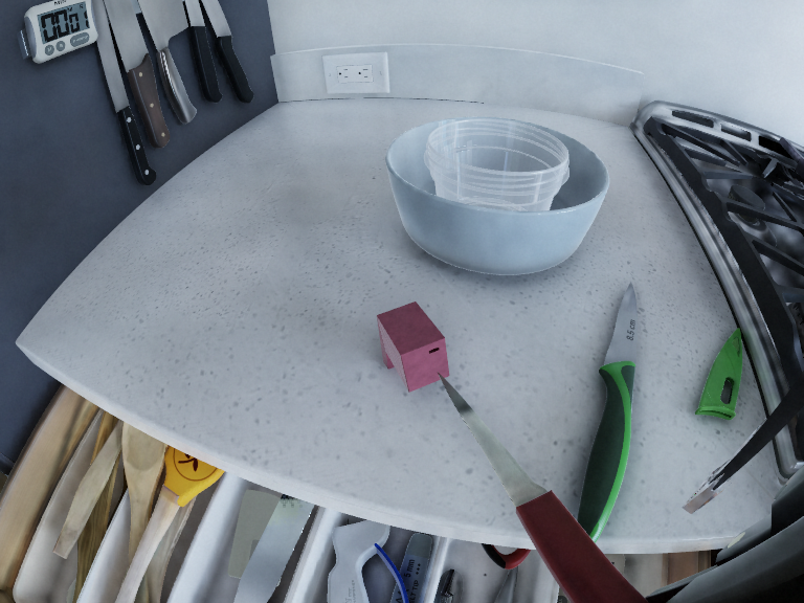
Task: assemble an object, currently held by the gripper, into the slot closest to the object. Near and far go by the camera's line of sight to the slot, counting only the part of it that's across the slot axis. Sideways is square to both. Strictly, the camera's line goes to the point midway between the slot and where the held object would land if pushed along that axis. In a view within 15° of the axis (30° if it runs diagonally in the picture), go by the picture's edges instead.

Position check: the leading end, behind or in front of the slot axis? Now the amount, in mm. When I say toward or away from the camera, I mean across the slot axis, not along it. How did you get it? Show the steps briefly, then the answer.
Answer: Leading end at [437, 371], slot at [434, 350]
Gap along the axis ≈ 7.1 mm
Pushed straight in, it lands at [430, 362]
Its miss has a component of 8.2 px away from the viewer
Scale that way ≈ 1.49 px/mm
Offset = 8.2 / 1.49 = 5.5 mm
=> 5.5 mm behind

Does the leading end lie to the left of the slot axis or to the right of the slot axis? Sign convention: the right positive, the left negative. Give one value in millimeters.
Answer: -4.5

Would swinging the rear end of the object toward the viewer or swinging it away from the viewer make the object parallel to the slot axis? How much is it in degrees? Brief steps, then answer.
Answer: If it were straight, the object would be seen about 48° from end-on
It's seen about 43° from end-on
Its rear end leans 48 - 43 = 5° toward the viewer, so its leading end points away from the viewer
=> 5° away

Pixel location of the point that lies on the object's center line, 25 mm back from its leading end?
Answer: [461, 404]

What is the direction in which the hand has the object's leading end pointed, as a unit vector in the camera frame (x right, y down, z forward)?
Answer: [-0.32, -0.41, 0.85]

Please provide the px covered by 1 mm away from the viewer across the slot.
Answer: 1.5

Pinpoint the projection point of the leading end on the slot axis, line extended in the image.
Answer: [440, 359]
